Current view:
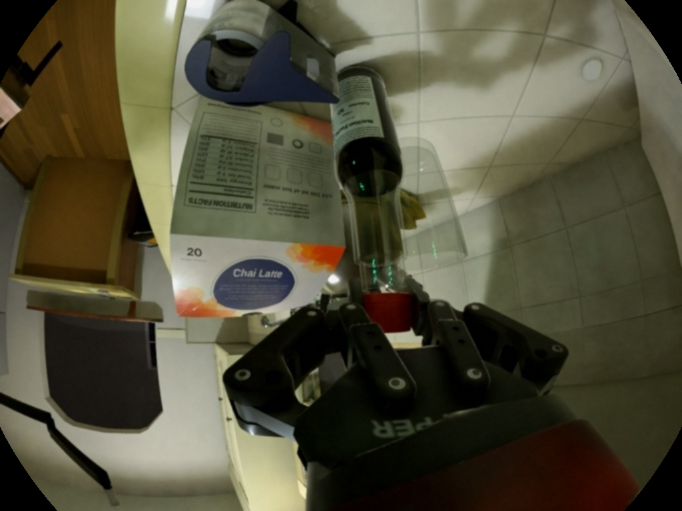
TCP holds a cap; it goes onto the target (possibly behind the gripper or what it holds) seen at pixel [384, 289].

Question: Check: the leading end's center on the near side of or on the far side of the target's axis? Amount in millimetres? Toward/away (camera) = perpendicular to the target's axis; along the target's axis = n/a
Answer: Unclear from this view: somewhere between 3.0 mm to the near side and 20.0 mm to the far side. A closer look or another angle would help.
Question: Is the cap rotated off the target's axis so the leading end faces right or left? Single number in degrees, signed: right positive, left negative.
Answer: 4
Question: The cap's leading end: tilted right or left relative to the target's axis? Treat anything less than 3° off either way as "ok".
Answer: right
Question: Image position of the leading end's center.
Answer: (384, 294)
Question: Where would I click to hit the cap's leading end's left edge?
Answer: (358, 295)
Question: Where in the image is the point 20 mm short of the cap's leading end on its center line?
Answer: (385, 327)
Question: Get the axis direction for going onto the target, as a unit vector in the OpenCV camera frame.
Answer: [-0.07, -0.97, 0.24]
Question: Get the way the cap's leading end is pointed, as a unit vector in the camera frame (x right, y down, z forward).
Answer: [0.00, -0.97, 0.23]
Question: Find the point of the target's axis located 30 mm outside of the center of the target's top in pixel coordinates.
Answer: (388, 341)
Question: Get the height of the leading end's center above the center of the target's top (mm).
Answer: 2.6 mm
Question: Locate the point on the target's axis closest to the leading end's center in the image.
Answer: (384, 293)
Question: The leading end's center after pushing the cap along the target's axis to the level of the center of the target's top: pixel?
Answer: (384, 290)
